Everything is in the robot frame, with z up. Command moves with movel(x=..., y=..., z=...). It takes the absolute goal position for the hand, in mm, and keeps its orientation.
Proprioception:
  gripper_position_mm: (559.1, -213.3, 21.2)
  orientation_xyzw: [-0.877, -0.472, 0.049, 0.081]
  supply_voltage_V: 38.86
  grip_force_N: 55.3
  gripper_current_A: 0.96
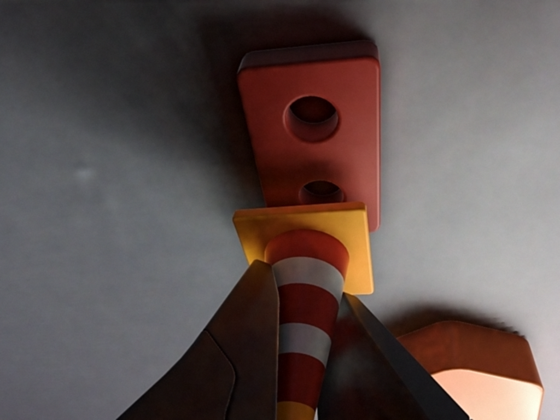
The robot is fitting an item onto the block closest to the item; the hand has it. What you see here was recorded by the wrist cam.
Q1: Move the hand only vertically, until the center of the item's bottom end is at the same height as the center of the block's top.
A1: movel(x=559.1, y=-213.3, z=16.0)
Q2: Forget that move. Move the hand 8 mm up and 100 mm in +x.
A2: movel(x=659.1, y=-213.3, z=29.2)
